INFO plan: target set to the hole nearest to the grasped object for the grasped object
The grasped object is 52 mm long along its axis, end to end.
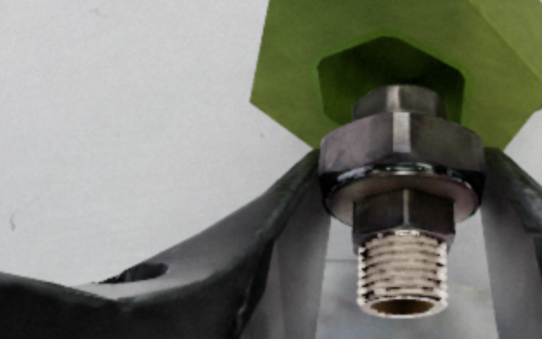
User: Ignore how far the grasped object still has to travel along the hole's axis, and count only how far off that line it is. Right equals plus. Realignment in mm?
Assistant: -3.7 mm
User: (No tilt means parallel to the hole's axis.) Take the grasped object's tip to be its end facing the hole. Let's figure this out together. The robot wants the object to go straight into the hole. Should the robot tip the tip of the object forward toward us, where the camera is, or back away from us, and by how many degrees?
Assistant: Back away from us, 8 degrees.
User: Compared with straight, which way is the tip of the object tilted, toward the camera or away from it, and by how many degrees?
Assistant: Toward the camera, 8°
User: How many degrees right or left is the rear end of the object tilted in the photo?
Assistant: 9° right.
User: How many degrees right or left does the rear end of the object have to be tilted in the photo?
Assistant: 9° left.
